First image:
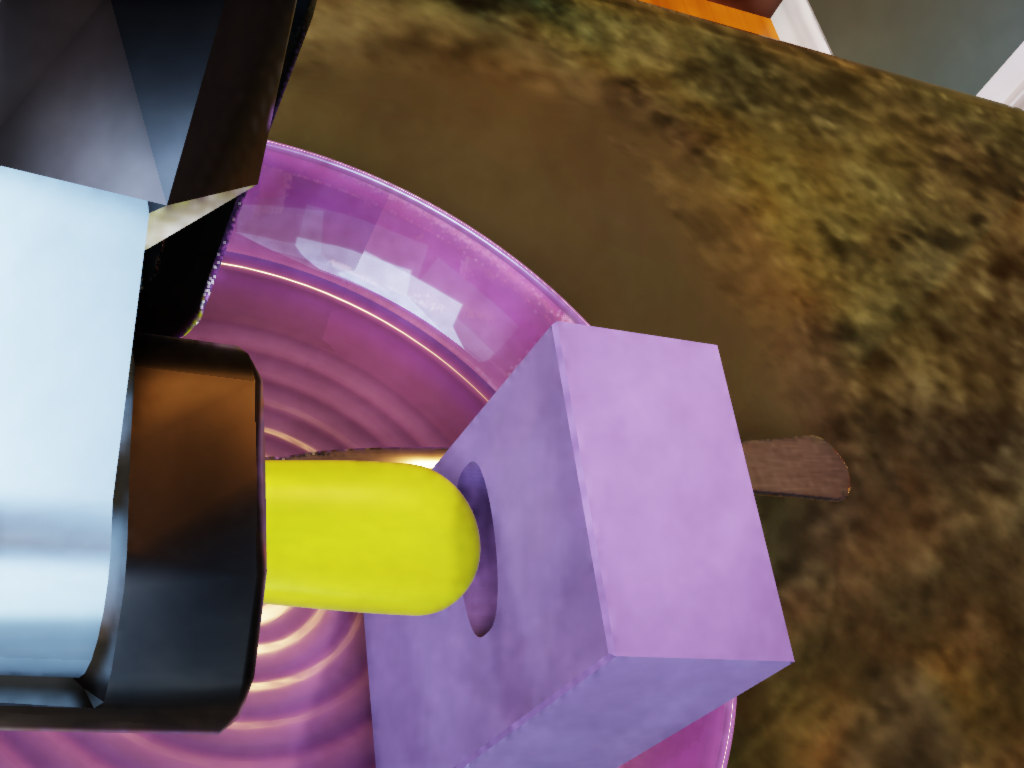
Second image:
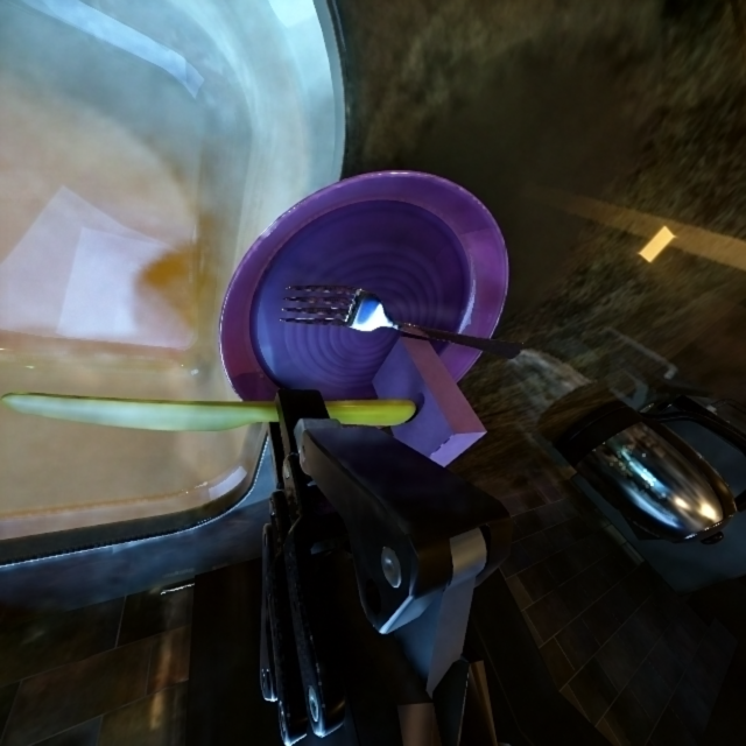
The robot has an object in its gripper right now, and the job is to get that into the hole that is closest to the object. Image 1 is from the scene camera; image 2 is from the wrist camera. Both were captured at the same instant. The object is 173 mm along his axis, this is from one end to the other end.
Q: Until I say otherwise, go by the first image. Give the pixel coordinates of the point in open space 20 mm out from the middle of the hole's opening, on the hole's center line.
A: [349, 538]
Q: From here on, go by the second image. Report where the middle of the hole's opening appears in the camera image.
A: [412, 407]
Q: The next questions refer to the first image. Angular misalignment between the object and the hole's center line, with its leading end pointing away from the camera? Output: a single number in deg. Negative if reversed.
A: -1.2
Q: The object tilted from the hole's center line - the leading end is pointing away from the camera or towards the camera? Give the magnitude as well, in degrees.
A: 1.2 deg towards
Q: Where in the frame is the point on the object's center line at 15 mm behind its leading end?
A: [381, 535]
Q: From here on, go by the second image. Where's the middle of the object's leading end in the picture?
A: [412, 412]
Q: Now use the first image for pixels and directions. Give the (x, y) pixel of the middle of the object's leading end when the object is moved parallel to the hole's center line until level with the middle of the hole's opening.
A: [486, 541]
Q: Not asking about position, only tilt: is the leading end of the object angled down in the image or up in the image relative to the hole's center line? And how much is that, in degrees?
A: 0.7 deg up
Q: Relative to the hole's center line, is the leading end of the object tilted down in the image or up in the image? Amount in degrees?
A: 0.7 deg up
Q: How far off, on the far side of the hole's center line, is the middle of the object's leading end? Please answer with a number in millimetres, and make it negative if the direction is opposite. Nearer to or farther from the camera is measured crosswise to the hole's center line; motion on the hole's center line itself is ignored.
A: -3.6
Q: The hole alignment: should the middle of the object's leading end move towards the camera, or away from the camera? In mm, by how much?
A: 3.6 mm away
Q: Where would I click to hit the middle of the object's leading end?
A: [478, 540]
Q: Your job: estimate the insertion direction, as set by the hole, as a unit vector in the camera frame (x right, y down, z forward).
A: [0.90, 0.11, 0.43]
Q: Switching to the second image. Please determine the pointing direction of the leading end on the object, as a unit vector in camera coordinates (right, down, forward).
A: [0.86, 0.08, 0.50]
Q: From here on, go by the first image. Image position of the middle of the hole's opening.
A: [475, 547]
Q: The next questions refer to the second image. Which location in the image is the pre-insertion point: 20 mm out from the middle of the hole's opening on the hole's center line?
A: [387, 407]
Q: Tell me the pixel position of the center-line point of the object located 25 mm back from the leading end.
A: [379, 412]
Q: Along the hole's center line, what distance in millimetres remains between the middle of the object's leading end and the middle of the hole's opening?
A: 1.4 mm
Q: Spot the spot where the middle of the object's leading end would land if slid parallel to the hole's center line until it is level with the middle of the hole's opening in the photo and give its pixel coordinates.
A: [414, 412]
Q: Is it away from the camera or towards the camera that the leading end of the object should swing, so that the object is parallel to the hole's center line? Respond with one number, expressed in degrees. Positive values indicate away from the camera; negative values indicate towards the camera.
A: 0.9
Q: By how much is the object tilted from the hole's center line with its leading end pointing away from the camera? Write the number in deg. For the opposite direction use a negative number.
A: -0.9
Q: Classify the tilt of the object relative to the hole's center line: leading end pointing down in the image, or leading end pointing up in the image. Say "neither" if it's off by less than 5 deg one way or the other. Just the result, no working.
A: neither
